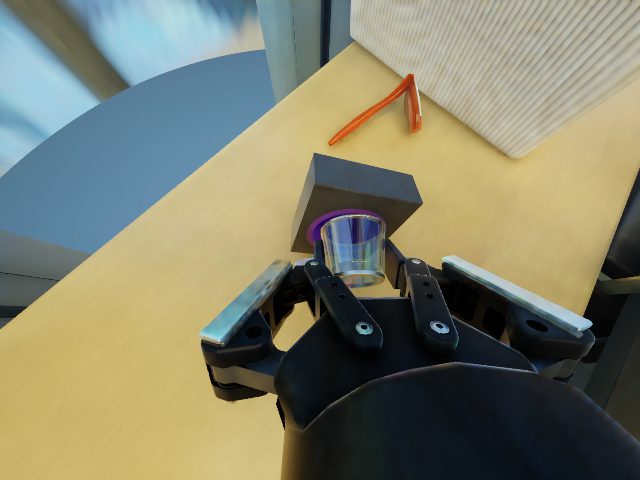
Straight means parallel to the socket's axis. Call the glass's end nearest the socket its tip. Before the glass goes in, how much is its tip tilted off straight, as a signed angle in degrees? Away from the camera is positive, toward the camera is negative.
-6.3°

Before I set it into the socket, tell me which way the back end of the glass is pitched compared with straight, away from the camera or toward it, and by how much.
Away from the camera by 6.3°

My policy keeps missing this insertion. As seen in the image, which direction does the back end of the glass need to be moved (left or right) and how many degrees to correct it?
Right, 3.3 degrees

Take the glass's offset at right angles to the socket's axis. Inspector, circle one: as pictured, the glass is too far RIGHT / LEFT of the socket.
Right

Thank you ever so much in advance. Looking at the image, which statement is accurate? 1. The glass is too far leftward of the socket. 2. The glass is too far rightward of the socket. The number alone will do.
2

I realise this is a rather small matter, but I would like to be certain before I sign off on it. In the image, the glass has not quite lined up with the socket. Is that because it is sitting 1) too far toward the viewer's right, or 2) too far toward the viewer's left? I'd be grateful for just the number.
1

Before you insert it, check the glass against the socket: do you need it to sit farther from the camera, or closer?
Farther

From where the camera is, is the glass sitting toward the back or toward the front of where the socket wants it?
front
